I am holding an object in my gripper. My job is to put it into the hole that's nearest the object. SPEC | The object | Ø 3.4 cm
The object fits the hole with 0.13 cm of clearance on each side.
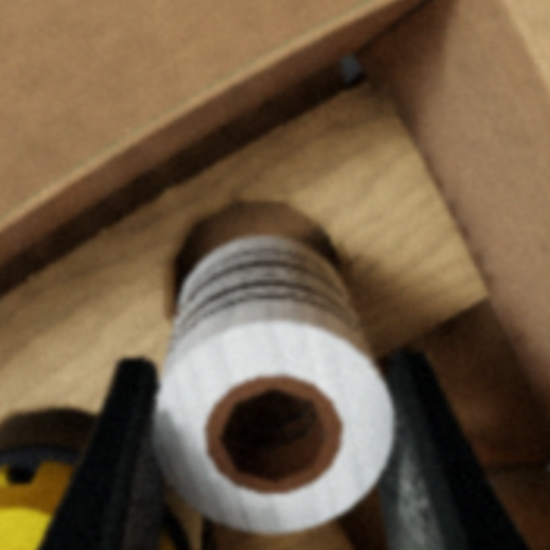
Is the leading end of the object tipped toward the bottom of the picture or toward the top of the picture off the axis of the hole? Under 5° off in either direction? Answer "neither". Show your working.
Leading end at [263, 319]
30 mm back along its center line: [269, 386]
If it were straight, that would be at [270, 365]
The difference has a component of 21.7 px toward the bottom of the picture
At about 6.03 px/mm, that's 21.7 / 6.03 = 3.6 mm
Its back end leans asin(3.6 / 30) = 7° that way, so its leading end points toward the top of the picture
Answer: up
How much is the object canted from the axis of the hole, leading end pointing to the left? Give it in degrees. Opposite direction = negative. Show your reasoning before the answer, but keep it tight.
Leading end at [263, 319]
30 mm back along its center line: [269, 386]
If it were straight, that would be at [270, 365]
The difference has a component of 0.9 px to the left
At about 6.35 px/mm, that's 0.9 / 6.35 = 0.1 mm
Its back end leans asin(0.1 / 30) = 0° that way
Answer: 0
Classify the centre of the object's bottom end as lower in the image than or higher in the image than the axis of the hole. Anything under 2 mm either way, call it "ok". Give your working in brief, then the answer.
Leading end at [263, 319], hole at [258, 289]
Gap along the axis ≈ 8.9 mm
Pushed straight in, it lands at [262, 309]
Its miss has a component of 20.5 px toward the bottom of the picture
Scale that way ≈ 4.7 px/mm
Offset = 20.5 / 4.7 = 4.4 mm
Answer: lower
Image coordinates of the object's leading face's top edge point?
[263, 235]
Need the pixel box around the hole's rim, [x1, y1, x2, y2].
[165, 196, 350, 377]
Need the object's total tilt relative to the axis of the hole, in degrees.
7
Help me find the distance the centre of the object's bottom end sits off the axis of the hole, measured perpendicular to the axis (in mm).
4.4
